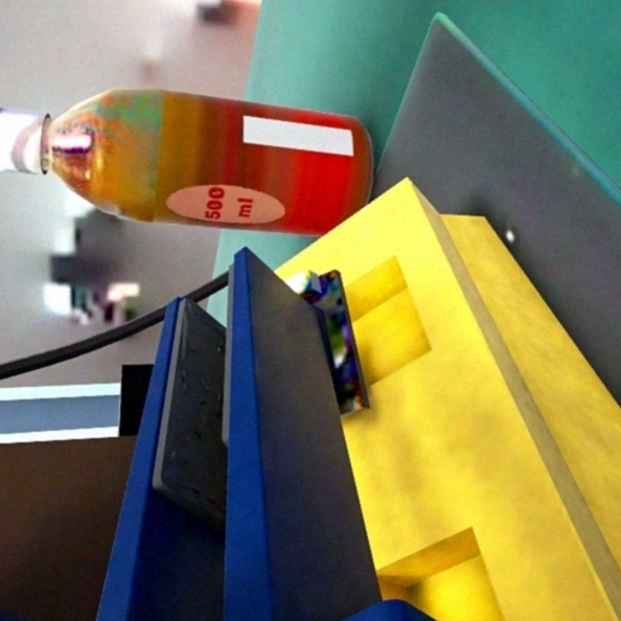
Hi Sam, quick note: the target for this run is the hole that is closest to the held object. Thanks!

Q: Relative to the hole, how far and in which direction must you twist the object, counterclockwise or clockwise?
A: Twist it 10.5° counterclockwise.

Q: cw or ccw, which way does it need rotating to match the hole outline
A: ccw

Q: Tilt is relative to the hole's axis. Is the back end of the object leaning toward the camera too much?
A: Yes

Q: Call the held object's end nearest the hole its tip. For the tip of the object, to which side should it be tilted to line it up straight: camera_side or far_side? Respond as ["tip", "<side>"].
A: ["tip", "camera_side"]

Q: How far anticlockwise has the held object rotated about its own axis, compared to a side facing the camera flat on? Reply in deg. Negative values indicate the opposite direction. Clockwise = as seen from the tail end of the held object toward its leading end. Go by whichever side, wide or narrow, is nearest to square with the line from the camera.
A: 31.6

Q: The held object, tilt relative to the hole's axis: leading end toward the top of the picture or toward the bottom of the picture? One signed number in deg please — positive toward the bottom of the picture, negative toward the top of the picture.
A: -7.8

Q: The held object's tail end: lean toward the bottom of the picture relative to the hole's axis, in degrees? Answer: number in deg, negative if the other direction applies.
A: 7.8

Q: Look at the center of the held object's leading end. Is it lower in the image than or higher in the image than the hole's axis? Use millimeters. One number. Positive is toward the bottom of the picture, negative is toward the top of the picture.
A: 17.1

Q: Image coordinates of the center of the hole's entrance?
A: (359, 330)

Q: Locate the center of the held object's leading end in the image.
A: (294, 358)

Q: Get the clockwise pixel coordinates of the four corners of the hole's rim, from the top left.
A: (302, 315), (395, 253), (432, 349), (319, 415)

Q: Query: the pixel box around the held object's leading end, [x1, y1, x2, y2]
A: [233, 271, 370, 446]

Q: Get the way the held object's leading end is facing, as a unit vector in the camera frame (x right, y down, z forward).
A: [0.51, 0.33, 0.79]

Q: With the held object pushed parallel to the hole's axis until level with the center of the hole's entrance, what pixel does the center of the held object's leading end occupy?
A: (333, 383)
